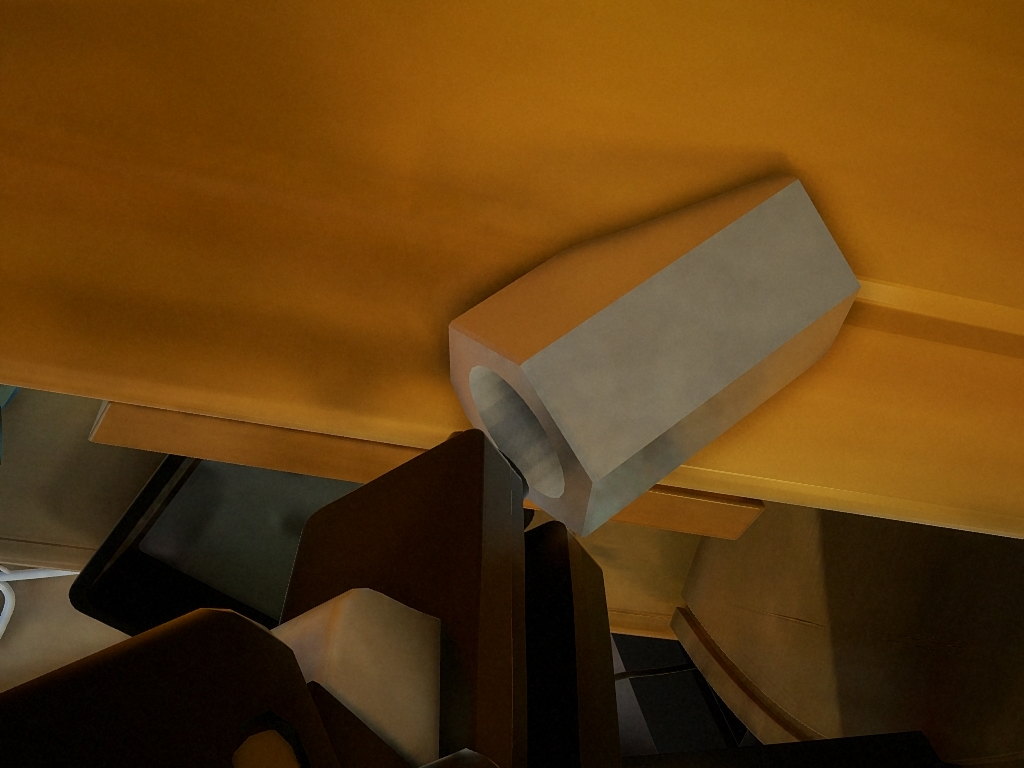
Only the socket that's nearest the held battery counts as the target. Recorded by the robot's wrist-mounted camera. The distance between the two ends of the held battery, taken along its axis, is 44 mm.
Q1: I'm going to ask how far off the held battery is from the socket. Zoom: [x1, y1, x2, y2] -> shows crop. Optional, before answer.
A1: [350, 290, 630, 570]
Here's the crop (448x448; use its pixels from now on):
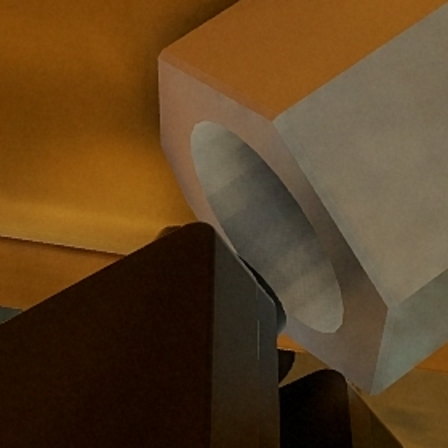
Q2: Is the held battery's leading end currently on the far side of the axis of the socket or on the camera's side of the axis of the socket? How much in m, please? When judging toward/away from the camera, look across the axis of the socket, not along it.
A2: 0.0013 m to the far side
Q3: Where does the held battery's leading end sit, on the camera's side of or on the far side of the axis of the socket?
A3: far side
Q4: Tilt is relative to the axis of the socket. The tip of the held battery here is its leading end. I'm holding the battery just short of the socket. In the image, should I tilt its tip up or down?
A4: Down
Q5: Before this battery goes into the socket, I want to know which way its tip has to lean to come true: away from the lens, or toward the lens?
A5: Toward the lens
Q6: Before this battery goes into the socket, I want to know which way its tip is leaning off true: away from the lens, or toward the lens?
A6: Away from the lens
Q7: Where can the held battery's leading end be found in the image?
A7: (224, 277)
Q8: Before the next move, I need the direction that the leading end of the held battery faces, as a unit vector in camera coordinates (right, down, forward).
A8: [0.55, -0.71, 0.44]
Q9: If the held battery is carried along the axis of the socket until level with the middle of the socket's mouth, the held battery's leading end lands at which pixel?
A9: (269, 246)
